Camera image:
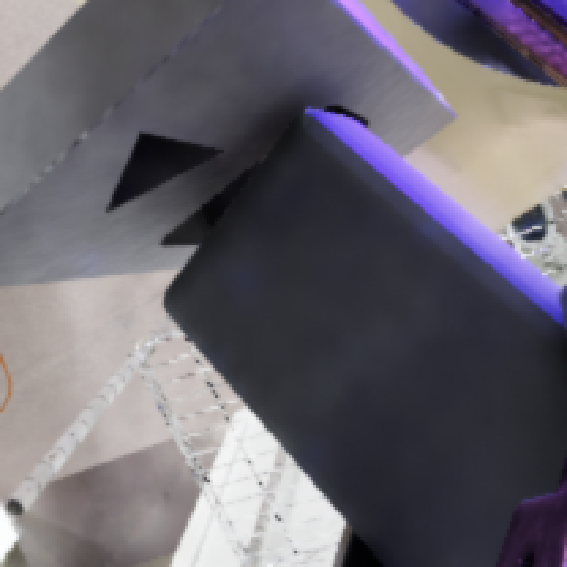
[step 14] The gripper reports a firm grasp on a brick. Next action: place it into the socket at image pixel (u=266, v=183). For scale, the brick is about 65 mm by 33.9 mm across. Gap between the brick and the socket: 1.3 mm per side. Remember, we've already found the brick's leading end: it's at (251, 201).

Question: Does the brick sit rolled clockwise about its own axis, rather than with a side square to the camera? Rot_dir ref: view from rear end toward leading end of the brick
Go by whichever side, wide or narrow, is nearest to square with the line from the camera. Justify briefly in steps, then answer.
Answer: Across its leading end, its midline runs from (187, 286) to (321, 108)
Square to the camera, that would run from (168, 288) to (331, 117)
So it's rolled about 21° counterclockwise
Answer: no
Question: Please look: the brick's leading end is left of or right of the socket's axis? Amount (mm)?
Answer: left, 6.3 mm
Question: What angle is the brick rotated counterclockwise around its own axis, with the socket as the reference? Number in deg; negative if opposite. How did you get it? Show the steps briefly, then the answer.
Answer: Across its leading end, its midline runs from (187, 286) to (321, 108)
Matched to the socket, that would run from (184, 287) to (323, 109)
So it's rolled about 3° counterclockwise
Answer: 3
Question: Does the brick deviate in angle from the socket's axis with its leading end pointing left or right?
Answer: left
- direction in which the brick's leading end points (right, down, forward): [-0.69, -0.62, 0.37]
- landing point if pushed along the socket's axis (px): (236, 175)
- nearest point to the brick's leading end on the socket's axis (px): (280, 206)
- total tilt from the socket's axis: 15°
